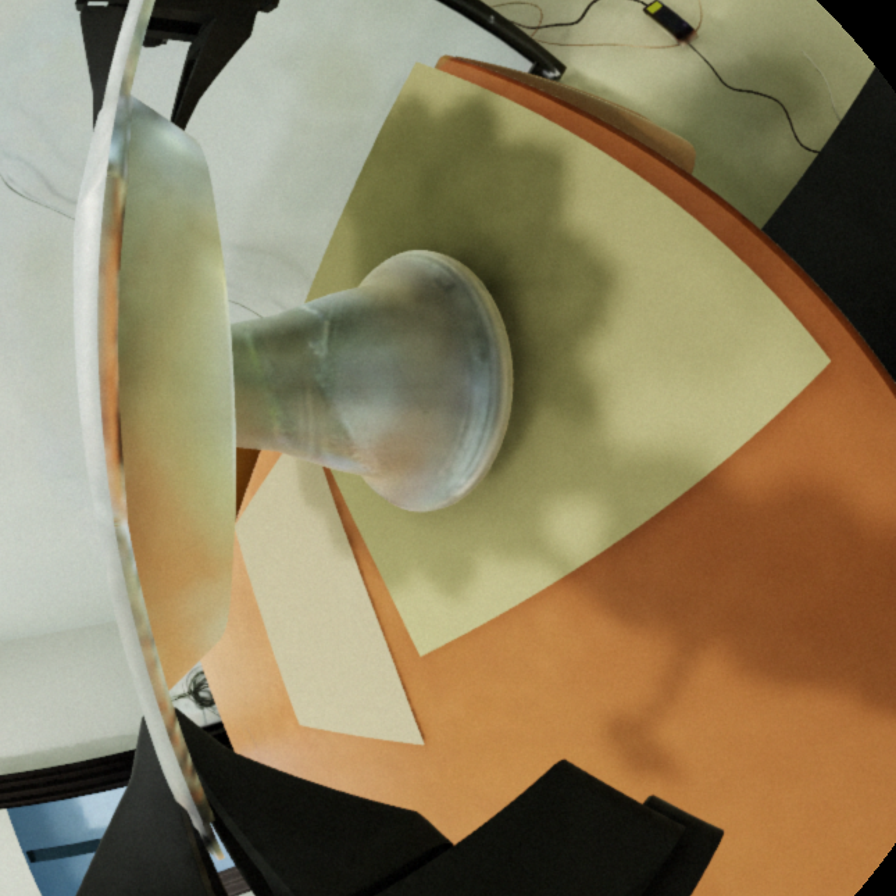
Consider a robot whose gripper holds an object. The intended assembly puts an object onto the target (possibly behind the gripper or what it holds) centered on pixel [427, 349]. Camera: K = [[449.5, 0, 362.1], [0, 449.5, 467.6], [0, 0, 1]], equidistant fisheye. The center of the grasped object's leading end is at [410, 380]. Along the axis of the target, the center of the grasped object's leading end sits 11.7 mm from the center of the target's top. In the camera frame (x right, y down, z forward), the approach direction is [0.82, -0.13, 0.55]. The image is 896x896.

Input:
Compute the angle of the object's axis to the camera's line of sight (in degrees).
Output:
50.5
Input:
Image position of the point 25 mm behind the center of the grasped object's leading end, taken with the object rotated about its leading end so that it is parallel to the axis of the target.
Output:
[373, 381]
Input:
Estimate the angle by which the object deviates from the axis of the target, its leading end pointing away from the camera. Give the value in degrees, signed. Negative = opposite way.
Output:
-1.0
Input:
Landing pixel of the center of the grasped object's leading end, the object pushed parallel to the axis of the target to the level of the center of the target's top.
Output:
[426, 380]
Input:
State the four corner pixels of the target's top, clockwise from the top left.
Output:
[415, 60], [832, 361], [419, 657], [280, 361]
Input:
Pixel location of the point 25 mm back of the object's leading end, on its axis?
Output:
[373, 381]
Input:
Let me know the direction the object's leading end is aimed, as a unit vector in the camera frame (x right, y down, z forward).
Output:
[0.83, -0.12, 0.54]
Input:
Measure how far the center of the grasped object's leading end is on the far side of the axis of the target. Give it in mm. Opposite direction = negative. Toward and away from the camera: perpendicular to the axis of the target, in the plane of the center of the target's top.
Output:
+0.3
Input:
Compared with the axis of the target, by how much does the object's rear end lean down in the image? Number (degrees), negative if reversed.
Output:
-0.4
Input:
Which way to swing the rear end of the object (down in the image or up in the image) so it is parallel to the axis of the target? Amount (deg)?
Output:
0.4° down
